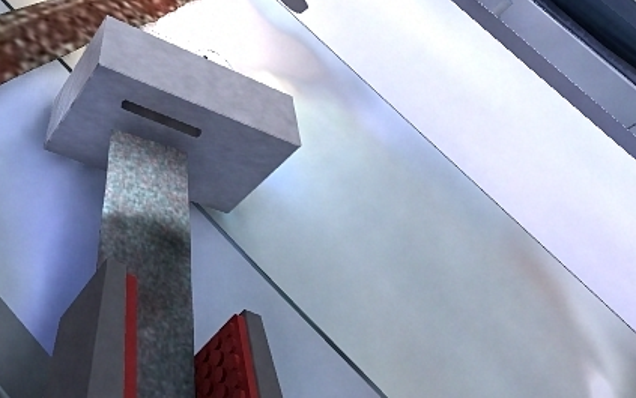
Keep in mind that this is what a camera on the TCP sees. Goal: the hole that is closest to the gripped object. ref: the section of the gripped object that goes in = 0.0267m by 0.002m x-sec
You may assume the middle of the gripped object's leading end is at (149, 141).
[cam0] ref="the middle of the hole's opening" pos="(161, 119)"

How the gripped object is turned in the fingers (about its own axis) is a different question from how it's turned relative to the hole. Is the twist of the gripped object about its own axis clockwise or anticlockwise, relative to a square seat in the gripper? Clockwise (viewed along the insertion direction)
Anticlockwise
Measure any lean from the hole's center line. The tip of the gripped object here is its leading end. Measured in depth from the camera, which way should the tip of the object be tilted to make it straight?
Toward the camera
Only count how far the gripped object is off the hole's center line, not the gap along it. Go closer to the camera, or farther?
Closer.
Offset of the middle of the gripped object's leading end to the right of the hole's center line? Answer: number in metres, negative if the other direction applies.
-0.003
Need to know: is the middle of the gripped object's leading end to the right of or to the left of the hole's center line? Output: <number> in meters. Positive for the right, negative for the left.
-0.003
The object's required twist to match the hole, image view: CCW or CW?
CW
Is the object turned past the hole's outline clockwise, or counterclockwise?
counterclockwise
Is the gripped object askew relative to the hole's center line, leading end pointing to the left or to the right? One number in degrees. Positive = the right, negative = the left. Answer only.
-1
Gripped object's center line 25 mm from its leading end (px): (147, 205)
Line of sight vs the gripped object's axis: 46 deg
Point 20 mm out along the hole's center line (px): (159, 169)
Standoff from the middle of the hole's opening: 0.005 m
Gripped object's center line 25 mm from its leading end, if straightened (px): (145, 208)
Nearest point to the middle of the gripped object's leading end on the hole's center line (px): (161, 129)
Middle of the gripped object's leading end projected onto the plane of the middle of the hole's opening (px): (150, 130)
